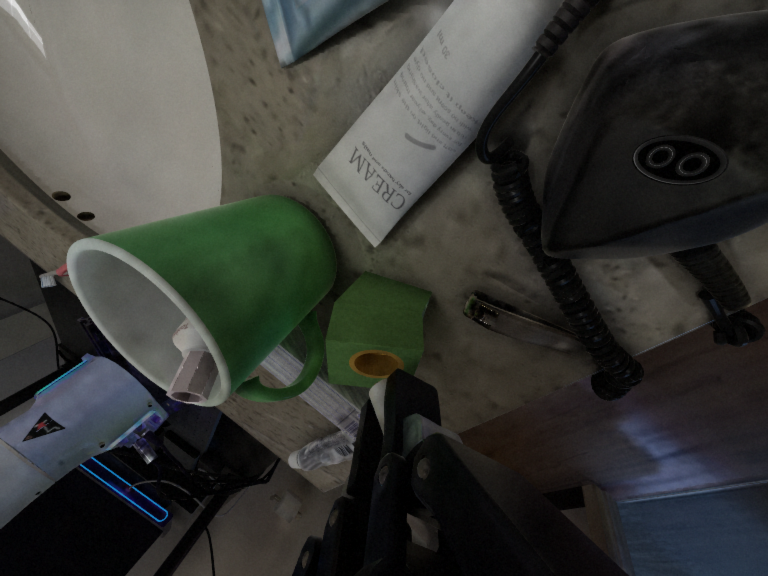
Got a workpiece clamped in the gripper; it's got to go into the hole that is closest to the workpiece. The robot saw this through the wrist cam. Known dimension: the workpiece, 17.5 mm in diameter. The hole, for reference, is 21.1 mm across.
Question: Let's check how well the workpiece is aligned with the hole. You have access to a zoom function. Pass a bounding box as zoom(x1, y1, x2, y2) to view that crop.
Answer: zoom(340, 300, 470, 430)
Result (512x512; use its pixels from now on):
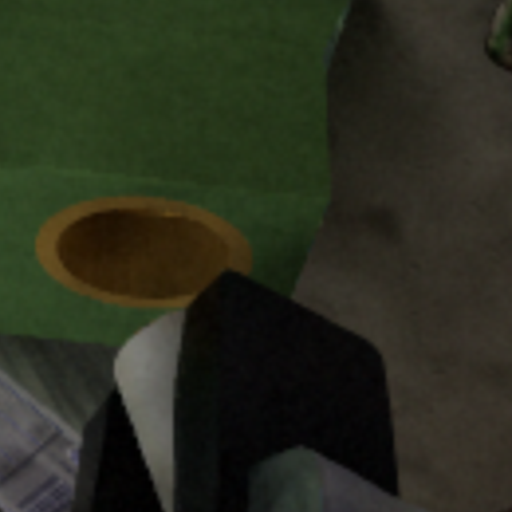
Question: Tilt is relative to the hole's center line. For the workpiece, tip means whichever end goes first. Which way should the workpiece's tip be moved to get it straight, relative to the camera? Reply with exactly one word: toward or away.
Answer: toward
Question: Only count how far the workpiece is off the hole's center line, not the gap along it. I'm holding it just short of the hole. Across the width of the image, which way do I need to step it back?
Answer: To the left.
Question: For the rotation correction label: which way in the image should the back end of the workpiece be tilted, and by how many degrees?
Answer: Left, 20°
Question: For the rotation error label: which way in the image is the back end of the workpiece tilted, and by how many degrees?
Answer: Right, 20°
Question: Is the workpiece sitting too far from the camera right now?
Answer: Yes
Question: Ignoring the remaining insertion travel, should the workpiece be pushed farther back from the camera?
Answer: No.
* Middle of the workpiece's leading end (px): (185, 345)
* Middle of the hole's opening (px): (143, 256)
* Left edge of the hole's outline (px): (54, 249)
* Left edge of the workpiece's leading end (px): (110, 364)
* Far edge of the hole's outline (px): (141, 298)
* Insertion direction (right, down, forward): [0.06, -0.71, 0.70]
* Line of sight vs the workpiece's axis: 63 degrees
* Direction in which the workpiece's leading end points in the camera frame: [-0.29, -0.64, 0.71]
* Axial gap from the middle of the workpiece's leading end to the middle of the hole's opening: 9.7 mm
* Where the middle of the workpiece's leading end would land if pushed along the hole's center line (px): (190, 267)
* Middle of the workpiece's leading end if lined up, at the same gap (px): (136, 334)
